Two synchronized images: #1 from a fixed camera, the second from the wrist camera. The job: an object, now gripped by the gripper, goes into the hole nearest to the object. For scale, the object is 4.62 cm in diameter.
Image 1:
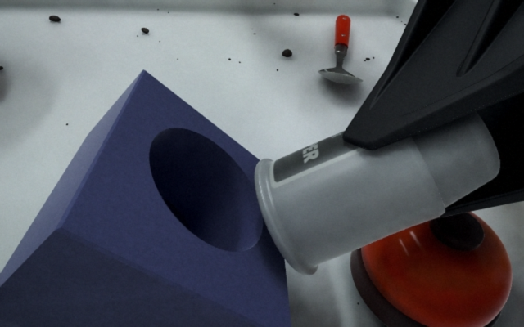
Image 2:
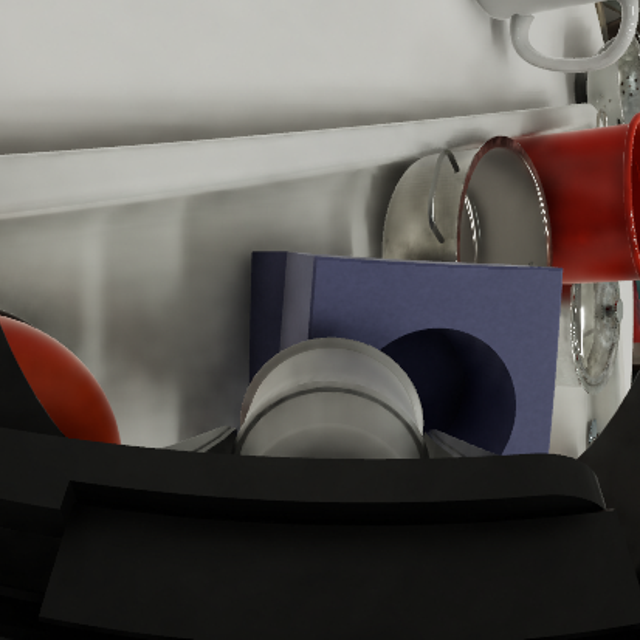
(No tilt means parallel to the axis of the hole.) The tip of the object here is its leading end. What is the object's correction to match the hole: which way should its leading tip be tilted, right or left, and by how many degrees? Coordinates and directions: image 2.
Left, 13 degrees
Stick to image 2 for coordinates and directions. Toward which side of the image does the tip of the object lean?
Right
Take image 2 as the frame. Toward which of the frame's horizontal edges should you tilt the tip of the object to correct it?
Toward the top edge
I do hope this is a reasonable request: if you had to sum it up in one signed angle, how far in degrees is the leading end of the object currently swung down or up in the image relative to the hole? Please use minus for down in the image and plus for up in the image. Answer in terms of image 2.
-2°
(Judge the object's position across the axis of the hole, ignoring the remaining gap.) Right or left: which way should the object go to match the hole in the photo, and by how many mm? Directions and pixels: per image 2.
Right, 30.1 mm
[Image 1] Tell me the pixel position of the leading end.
[284, 216]
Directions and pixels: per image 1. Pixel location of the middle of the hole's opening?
[212, 185]
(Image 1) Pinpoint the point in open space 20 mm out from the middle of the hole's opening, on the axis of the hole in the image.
[252, 152]
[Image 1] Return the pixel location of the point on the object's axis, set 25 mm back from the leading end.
[346, 190]
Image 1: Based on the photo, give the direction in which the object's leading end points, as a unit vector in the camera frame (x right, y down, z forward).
[-0.86, 0.42, 0.30]
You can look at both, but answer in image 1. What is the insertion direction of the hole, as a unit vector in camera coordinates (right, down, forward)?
[-0.71, 0.57, 0.41]
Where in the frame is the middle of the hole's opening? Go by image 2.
[433, 416]
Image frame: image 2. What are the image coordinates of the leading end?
[331, 423]
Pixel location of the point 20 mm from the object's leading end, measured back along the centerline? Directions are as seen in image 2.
[330, 441]
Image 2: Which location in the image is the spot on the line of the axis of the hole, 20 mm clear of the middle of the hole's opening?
[461, 432]
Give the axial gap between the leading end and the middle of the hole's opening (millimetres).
6.7
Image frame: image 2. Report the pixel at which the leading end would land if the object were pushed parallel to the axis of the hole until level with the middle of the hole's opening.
[325, 417]
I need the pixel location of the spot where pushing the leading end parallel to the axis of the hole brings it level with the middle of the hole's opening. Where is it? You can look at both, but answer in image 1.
[271, 225]
